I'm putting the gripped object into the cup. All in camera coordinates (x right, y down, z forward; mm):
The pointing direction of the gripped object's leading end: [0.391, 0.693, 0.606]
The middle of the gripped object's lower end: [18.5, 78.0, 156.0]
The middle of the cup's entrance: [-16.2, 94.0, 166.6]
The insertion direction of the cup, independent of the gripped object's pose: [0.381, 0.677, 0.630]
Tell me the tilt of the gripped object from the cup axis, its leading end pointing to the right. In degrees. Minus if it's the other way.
1

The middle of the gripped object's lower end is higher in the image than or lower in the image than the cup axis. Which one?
Higher

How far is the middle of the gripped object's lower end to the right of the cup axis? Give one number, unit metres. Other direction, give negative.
0.039

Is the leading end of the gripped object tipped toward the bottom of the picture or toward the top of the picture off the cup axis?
Down
